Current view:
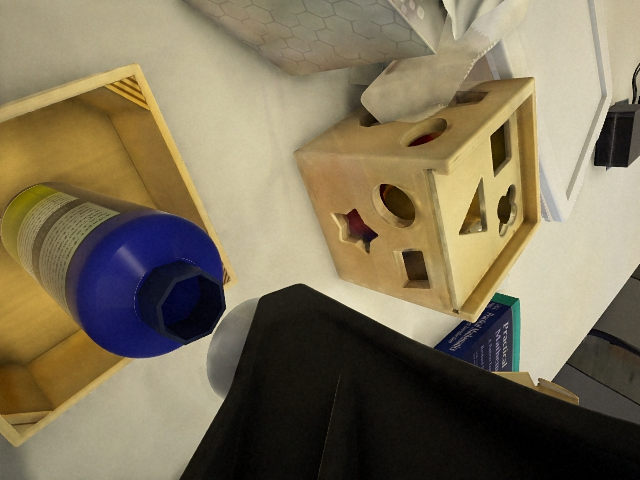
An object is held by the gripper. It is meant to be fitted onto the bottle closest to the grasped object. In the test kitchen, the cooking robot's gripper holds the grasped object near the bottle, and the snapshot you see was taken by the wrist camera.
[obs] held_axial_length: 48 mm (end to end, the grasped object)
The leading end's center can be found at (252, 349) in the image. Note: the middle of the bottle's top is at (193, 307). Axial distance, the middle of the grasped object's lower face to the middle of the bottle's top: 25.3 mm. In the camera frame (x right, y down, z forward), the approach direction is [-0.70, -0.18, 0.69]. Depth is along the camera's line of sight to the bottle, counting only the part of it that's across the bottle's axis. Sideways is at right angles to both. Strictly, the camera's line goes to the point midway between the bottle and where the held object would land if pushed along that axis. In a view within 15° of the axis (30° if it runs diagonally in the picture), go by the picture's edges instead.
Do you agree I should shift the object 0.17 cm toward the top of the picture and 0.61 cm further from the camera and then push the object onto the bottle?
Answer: No. That move goes the wrong way. Tilt the object's back end 4° toward the bottom of the picture, pivoting on its leading end. Move the object 0.17 cm toward the top of the picture and 0.61 cm nearer to the camera. Then guide it straight on.
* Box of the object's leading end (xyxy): [205, 296, 291, 402]
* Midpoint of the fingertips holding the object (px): (310, 323)
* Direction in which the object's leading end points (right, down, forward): [-0.72, -0.11, 0.68]
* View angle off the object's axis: 43°
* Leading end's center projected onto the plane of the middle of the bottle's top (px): (204, 320)
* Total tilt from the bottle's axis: 4°
